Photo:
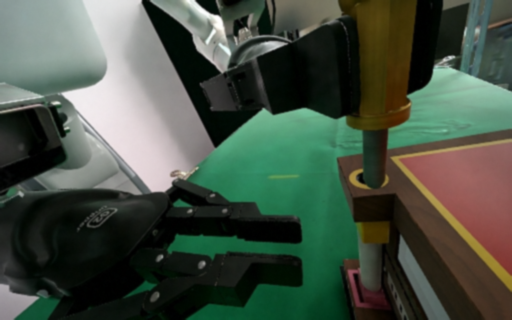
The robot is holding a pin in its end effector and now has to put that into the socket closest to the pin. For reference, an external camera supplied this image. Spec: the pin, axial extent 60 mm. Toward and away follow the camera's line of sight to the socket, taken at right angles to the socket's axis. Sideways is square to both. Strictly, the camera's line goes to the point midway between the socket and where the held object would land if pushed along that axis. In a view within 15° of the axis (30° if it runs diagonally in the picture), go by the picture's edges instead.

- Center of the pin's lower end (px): (373, 185)
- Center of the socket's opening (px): (367, 177)
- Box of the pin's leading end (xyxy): [365, 180, 383, 190]
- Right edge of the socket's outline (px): (379, 178)
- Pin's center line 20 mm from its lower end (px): (374, 132)
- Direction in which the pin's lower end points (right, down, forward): [0.32, 0.82, 0.47]
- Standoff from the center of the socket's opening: 4.6 mm
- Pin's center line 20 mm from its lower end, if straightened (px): (373, 131)
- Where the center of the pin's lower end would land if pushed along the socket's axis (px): (373, 195)

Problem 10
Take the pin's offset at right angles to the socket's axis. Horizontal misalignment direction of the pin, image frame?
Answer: right

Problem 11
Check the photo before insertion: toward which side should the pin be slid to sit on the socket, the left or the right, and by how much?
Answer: The left, 1.8 mm

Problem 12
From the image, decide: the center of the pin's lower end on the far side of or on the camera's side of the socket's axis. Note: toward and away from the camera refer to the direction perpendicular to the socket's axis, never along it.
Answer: Camera's side
